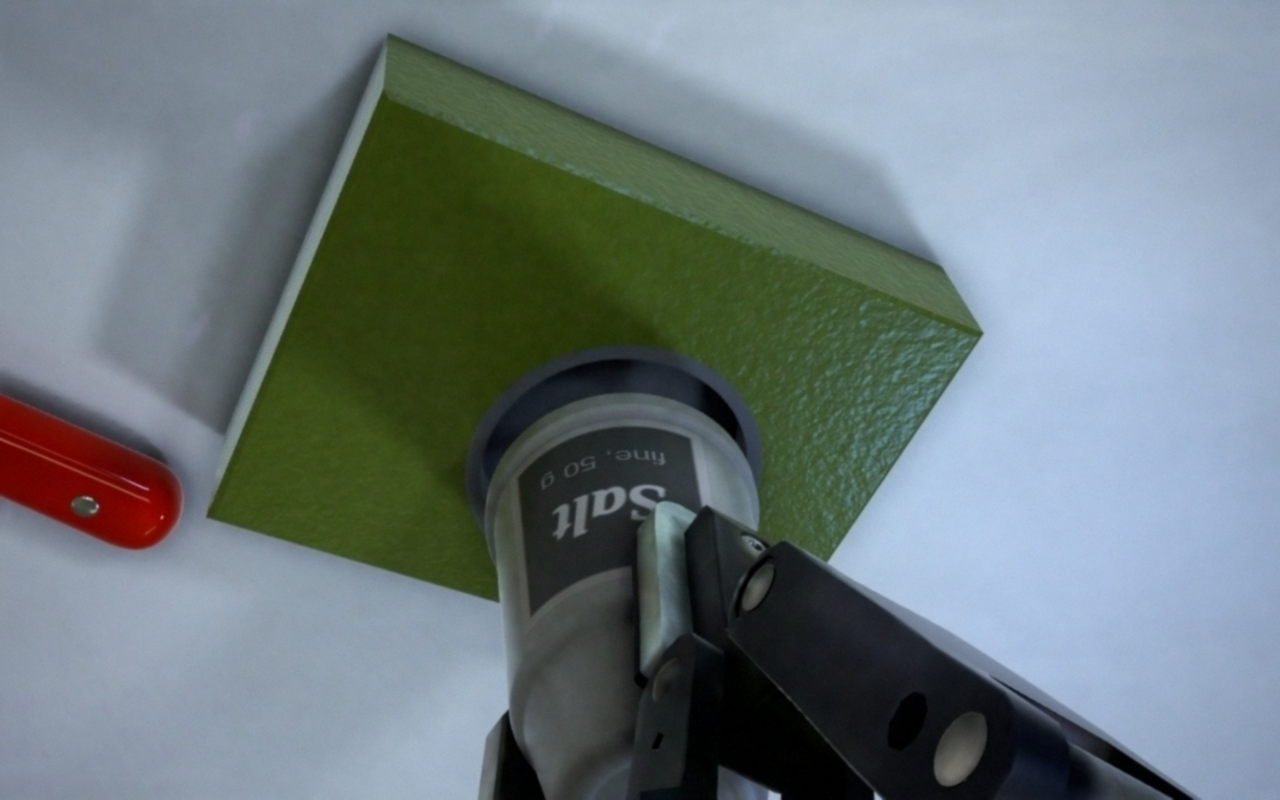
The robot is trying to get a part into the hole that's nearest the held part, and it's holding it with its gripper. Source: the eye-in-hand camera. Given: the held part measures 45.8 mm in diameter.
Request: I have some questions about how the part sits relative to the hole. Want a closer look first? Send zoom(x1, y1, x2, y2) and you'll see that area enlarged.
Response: zoom(390, 220, 840, 670)
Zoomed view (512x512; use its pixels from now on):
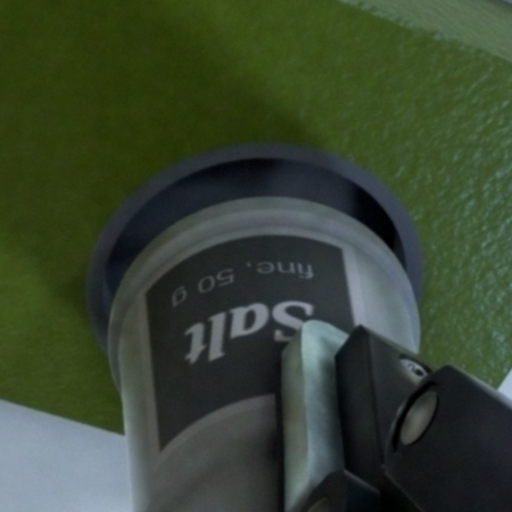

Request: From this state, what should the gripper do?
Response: Tilt the part's back end 4 degrees to the far side, pivoting on its leading end. Shift the part 1.0 mm to the far side. Then push it straight in.
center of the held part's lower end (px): [263, 328]
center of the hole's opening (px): [256, 288]
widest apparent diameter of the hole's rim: 304 px
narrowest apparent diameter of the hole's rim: 245 px
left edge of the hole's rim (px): [105, 315]
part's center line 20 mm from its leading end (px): [273, 406]
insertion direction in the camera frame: [-0.12, -0.54, 0.83]
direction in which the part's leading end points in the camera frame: [-0.09, -0.48, 0.87]
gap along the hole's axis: 11.4 mm
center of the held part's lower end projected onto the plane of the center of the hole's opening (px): [255, 283]
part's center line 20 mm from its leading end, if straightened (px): [278, 415]
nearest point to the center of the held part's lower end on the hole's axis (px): [264, 333]
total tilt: 5 degrees
